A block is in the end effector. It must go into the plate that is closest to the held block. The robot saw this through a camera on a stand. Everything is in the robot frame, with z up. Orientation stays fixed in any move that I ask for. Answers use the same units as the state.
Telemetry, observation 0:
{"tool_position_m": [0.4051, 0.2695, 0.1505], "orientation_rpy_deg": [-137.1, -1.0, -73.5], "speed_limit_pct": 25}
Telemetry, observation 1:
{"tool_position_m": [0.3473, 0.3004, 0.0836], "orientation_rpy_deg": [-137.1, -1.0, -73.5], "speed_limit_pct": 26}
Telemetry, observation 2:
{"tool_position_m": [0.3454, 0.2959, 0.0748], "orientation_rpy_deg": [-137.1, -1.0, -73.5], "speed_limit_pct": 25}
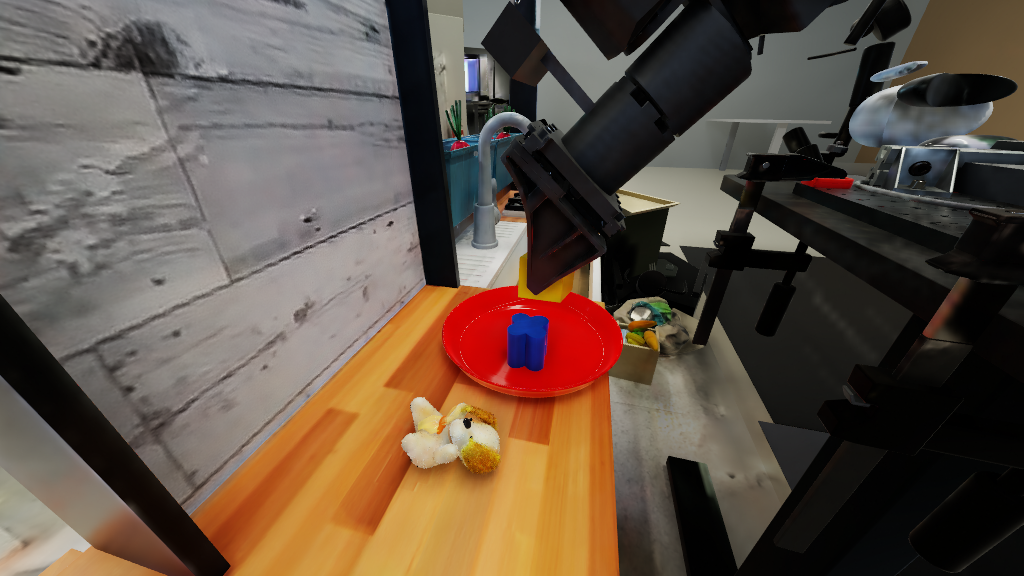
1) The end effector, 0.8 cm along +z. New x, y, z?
[0.3454, 0.2959, 0.0828]
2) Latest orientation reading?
[-137.1, -1.0, -73.5]
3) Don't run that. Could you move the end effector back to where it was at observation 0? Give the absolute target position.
[0.4051, 0.2695, 0.1505]
